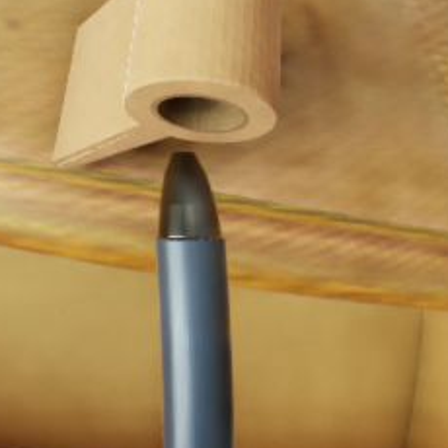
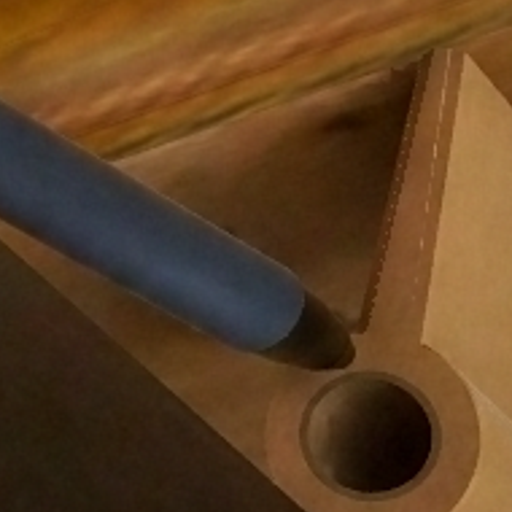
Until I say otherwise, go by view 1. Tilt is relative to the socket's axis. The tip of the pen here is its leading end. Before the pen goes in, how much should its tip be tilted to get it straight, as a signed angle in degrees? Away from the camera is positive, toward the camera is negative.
+8°

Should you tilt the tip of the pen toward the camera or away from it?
away

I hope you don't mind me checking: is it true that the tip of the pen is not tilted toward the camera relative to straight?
No

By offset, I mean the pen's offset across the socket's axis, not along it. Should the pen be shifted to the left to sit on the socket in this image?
No

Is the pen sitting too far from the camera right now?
Yes

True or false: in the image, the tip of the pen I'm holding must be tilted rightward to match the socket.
True

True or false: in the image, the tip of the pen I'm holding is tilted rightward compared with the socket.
False
